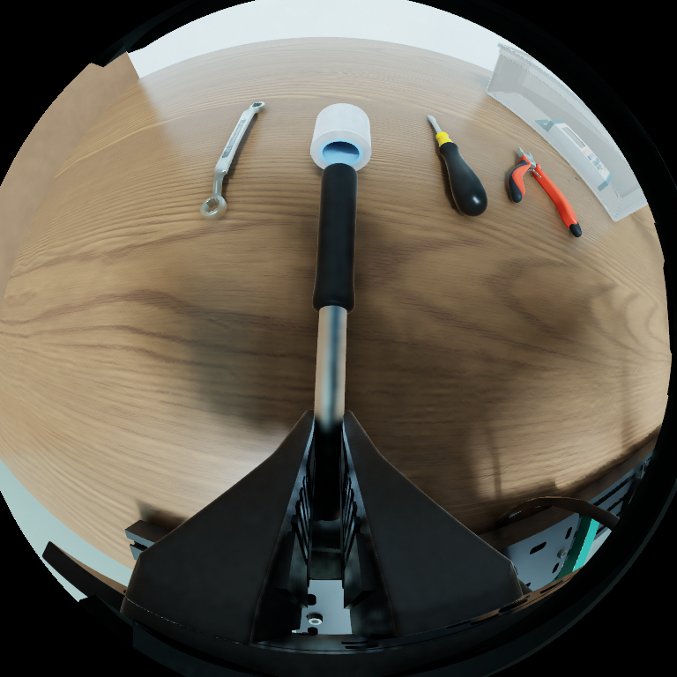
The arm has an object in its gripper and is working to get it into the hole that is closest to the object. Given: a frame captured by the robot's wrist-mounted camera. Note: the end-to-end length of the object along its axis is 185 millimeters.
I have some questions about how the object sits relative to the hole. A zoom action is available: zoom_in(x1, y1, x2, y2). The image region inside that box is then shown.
zoom_in(270, 130, 450, 310)
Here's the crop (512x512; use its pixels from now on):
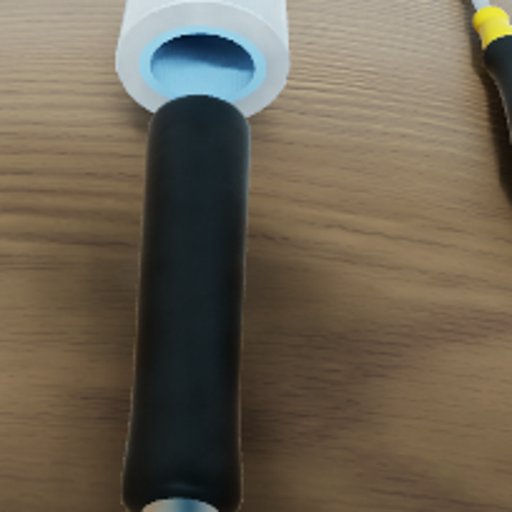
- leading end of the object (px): (200, 119)
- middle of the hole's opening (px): (202, 67)
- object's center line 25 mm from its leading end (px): (195, 201)
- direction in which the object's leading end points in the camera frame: [0.04, -0.96, 0.28]
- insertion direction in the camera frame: [0.04, -0.98, 0.18]
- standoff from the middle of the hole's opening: 16.1 mm
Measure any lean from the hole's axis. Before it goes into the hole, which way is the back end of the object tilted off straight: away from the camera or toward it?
The back end is tilted 6° toward the camera.
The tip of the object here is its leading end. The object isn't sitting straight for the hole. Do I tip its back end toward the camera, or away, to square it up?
Away
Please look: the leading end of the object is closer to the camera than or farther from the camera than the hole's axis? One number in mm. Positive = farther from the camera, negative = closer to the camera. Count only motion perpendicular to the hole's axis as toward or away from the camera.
1.1
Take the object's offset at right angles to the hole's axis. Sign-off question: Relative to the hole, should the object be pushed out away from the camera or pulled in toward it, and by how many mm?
In toward the camera, 1.1 mm
